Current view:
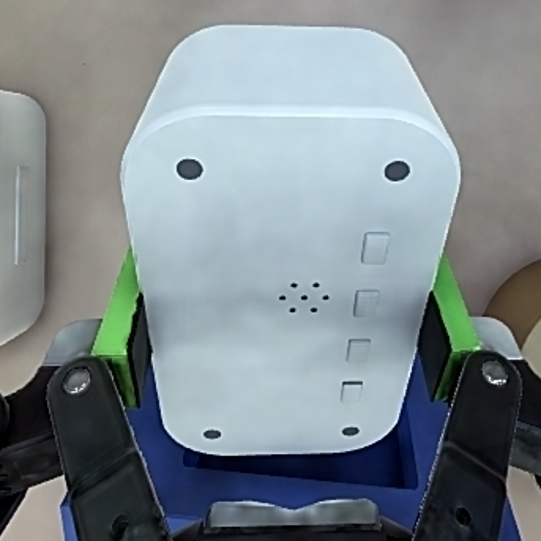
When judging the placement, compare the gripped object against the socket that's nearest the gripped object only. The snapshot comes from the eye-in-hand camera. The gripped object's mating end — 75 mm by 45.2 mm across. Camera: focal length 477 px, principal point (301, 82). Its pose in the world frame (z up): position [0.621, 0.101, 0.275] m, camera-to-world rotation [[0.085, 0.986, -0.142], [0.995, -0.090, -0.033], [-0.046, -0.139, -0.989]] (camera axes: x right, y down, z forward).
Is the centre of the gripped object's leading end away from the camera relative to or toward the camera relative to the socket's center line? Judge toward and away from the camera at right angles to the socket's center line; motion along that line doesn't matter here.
Toward

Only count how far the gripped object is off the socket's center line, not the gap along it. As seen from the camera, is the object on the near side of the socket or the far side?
near

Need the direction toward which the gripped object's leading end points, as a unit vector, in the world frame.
[0.79, -0.14, -0.59]

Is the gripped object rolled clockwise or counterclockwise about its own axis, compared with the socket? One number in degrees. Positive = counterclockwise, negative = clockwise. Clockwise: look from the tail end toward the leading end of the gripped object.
7

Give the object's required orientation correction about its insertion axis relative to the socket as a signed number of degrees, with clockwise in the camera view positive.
7°

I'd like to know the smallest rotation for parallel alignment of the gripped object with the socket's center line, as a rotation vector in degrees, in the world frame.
[-1, -12, 1]

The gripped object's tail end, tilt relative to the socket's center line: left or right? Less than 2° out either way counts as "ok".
ok

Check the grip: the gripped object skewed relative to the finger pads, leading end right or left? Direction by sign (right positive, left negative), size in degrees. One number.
0

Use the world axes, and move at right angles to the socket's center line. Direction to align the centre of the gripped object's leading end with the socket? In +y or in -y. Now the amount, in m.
+y, 0.0089 m

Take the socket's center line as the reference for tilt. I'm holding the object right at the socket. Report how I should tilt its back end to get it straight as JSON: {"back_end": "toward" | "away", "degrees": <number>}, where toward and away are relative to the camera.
{"back_end": "away", "degrees": 12}

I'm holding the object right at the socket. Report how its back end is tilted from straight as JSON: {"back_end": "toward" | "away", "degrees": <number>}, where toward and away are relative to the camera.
{"back_end": "toward", "degrees": 12}
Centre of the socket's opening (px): (303, 407)
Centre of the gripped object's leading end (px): (280, 386)
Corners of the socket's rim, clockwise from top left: (216, 345), (400, 361), (420, 490), (180, 466)
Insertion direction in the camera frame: [-0.04, 0.96, 0.28]
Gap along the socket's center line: 0.0127 m
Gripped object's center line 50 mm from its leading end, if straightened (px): (284, 273)
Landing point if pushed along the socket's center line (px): (279, 412)
